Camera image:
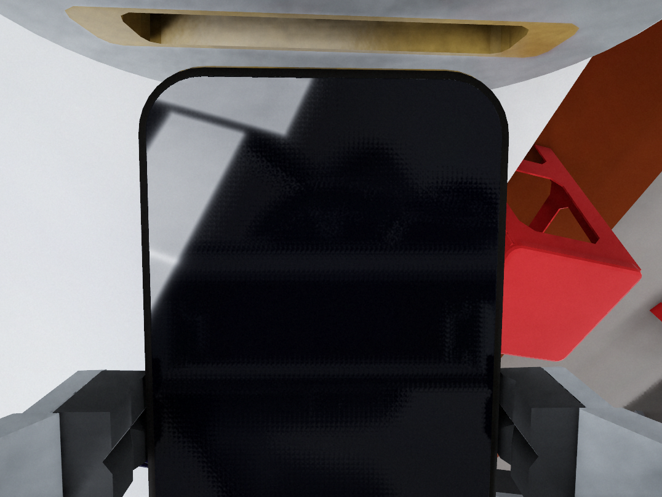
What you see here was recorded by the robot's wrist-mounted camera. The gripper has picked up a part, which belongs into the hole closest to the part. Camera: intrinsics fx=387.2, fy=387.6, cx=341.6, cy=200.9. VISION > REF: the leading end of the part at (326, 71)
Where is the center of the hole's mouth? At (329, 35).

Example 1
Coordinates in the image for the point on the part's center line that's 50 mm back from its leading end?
(325, 316)
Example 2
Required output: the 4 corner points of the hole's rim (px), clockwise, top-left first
(111, 11), (537, 26), (501, 54), (148, 43)
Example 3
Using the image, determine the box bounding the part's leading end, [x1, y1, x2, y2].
[170, 62, 478, 79]
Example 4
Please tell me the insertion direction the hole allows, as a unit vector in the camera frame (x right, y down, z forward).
[0.01, -1.00, -0.01]
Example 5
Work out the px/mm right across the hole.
5.1
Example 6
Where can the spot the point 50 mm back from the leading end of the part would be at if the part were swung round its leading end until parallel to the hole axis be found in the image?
(323, 321)
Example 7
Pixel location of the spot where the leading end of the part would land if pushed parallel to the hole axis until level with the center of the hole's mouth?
(327, 38)
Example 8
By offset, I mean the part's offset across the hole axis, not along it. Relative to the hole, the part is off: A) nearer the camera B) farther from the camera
B
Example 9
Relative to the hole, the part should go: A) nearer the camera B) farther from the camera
A
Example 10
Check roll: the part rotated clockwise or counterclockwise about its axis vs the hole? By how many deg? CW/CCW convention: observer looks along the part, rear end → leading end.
counterclockwise, 1°
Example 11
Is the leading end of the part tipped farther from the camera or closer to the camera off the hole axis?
closer
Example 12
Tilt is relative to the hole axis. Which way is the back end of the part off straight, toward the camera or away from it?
Away from the camera, by 3°.
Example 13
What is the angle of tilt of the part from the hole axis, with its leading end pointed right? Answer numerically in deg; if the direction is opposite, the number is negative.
0
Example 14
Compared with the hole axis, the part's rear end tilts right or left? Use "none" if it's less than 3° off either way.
none
